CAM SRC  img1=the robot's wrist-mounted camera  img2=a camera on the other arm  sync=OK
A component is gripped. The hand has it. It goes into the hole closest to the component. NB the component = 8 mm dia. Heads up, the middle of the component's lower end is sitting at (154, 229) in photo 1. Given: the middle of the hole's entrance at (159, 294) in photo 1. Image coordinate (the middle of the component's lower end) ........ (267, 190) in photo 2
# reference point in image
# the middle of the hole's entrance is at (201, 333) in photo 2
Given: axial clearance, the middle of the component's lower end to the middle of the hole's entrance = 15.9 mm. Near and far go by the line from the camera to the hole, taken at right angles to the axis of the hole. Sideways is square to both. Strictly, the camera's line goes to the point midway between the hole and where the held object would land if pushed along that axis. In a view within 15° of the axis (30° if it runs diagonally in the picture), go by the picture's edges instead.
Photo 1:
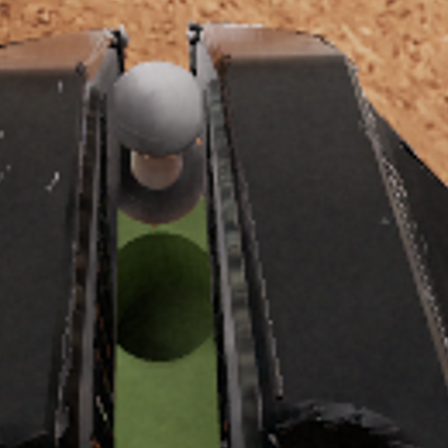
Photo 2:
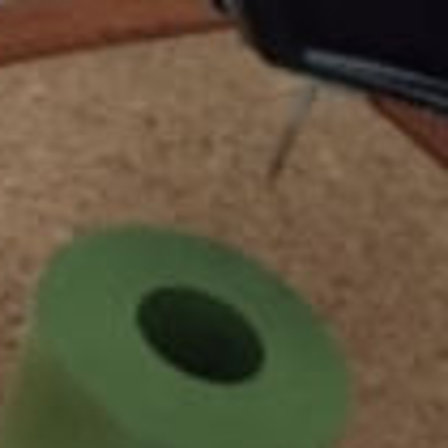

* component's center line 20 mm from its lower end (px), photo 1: (157, 126)
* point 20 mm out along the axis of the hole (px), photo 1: (140, 207)
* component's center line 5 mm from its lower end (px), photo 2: (289, 138)
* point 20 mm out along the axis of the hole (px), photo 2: (284, 155)
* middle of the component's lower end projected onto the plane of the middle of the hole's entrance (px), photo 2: (202, 328)
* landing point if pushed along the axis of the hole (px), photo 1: (168, 296)

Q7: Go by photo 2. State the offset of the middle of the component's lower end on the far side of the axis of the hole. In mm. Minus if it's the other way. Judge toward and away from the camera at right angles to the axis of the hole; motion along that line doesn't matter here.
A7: 0.8

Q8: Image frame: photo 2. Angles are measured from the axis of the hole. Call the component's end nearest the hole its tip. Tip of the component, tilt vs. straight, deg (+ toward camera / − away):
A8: 6°
